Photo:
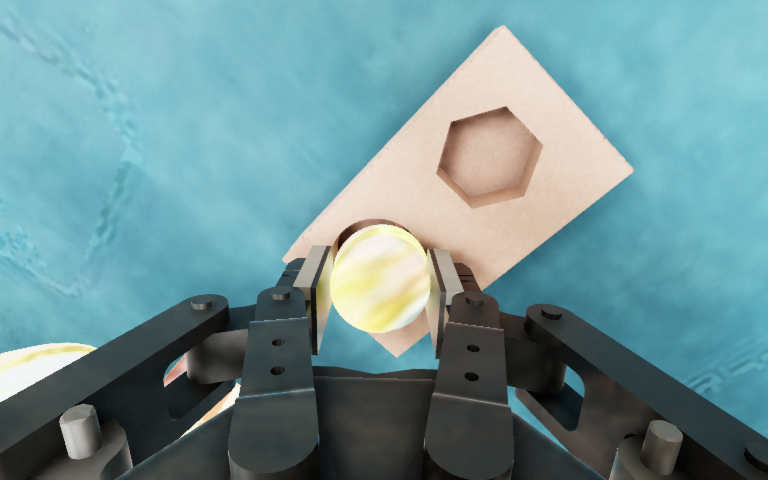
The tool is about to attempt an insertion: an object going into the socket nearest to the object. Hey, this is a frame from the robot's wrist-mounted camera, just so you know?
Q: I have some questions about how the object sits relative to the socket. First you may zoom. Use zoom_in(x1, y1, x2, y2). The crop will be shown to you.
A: zoom_in(280, 160, 480, 360)
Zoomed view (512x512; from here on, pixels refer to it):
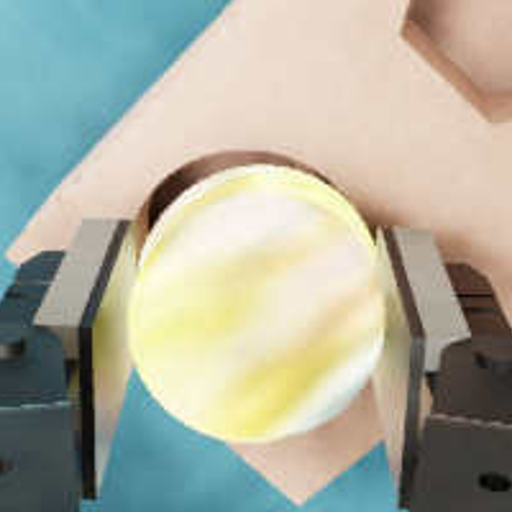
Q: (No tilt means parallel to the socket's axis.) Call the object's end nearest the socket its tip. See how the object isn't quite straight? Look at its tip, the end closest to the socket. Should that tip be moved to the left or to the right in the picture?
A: Right
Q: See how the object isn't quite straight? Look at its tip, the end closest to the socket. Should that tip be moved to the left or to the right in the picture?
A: Right
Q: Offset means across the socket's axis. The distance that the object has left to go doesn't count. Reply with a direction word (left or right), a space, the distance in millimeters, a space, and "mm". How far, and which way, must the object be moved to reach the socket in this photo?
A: left 2.2 mm
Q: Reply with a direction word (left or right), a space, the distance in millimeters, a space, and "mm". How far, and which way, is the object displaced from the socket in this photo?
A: right 2.2 mm
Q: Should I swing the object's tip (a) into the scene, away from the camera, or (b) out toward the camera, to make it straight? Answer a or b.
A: b
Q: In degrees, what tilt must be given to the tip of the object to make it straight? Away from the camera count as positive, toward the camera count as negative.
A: -15°
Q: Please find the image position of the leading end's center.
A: [257, 281]
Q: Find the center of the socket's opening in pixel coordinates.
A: [247, 264]
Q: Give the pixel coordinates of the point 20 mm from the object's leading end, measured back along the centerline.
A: [254, 318]
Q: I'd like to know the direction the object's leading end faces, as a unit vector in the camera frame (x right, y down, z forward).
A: [0.01, -0.17, 0.99]
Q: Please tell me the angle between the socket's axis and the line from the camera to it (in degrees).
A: 27°
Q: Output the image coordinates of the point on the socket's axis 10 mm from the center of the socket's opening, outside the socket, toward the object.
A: [236, 295]
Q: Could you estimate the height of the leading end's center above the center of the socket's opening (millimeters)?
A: 3.9 mm
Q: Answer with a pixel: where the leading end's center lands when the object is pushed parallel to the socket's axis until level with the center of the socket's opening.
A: [260, 269]
